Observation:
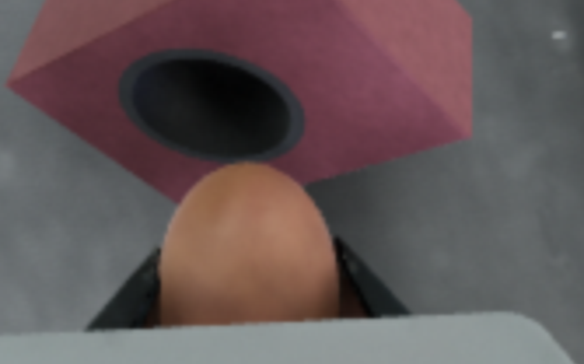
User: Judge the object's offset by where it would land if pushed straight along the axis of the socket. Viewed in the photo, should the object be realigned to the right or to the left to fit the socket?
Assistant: Left
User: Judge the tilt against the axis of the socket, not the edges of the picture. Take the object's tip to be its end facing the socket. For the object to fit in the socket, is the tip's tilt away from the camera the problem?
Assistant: No
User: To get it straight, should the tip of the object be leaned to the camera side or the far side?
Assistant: Lean it 11° to the far side.
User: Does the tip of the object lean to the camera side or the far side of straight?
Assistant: It leans to the camera side, by 11°.
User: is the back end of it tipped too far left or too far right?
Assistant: right
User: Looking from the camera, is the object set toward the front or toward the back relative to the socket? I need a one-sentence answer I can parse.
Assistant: It is set toward the front.
